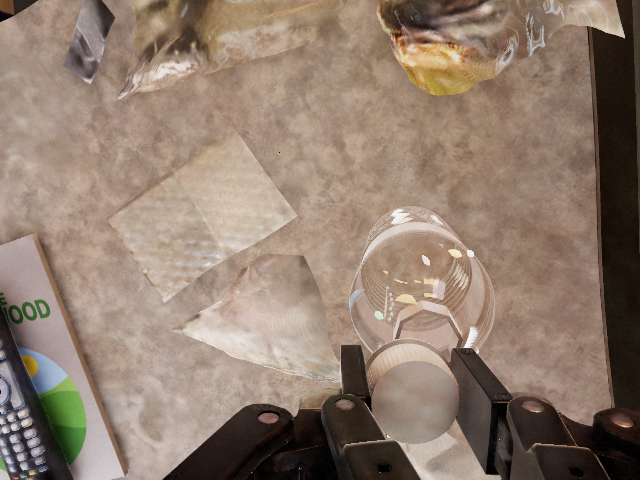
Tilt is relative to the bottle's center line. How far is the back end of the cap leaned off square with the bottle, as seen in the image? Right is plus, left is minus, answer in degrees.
9°
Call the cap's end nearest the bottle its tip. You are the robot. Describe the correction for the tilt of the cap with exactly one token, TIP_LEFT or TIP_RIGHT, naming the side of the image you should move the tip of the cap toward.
TIP_RIGHT
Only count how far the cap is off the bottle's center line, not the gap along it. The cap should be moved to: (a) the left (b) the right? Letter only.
b
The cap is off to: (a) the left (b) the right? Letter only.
a
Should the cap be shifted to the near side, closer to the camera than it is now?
Yes
